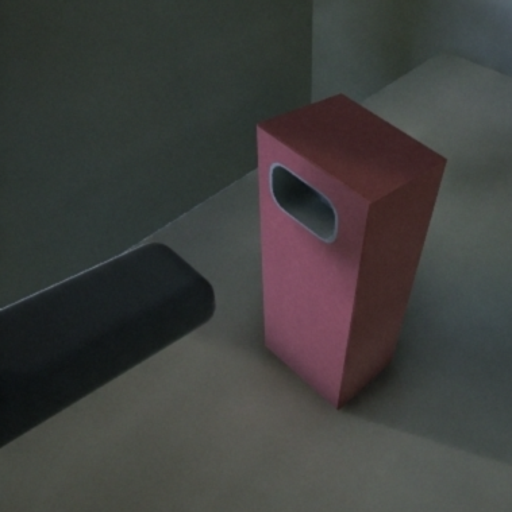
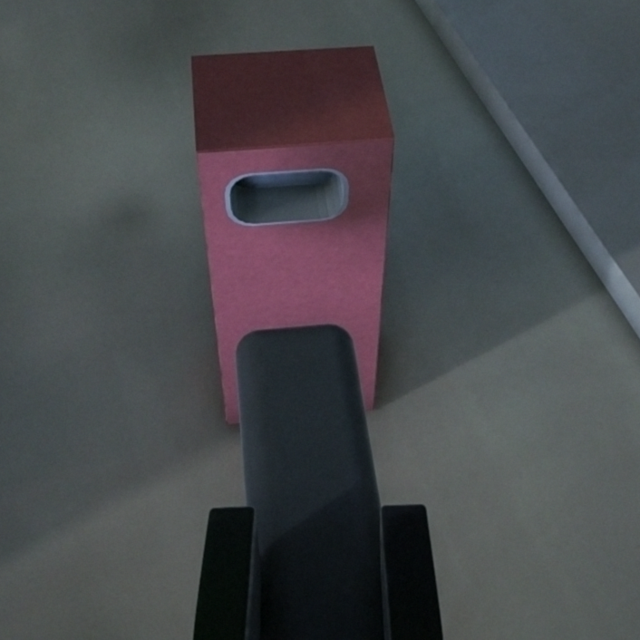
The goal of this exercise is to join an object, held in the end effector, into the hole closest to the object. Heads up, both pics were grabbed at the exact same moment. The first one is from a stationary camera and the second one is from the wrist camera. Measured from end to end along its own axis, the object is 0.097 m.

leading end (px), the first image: [193, 274]
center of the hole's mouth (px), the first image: [302, 203]
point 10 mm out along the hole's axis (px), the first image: [273, 218]
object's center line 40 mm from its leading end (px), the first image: [8, 372]
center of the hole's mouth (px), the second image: [287, 197]
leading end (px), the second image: [292, 338]
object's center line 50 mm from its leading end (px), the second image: [320, 563]
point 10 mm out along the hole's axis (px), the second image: [291, 230]
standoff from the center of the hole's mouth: 33.2 mm
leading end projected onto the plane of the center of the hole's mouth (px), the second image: [279, 220]
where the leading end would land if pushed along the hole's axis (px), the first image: [296, 218]

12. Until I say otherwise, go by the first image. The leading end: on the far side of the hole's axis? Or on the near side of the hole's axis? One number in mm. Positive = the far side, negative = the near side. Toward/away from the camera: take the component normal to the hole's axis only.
6.7

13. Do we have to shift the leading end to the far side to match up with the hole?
no

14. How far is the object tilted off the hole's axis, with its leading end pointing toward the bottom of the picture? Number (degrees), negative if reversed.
0

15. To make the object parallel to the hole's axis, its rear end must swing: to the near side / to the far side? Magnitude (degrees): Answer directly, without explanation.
far side, 1 degree

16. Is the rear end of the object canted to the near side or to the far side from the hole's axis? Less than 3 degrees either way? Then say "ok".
ok

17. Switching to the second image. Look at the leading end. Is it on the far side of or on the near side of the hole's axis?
far side

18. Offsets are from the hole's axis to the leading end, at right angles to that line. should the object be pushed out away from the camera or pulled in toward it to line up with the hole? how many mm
pulled in toward the camera, 7.0 mm
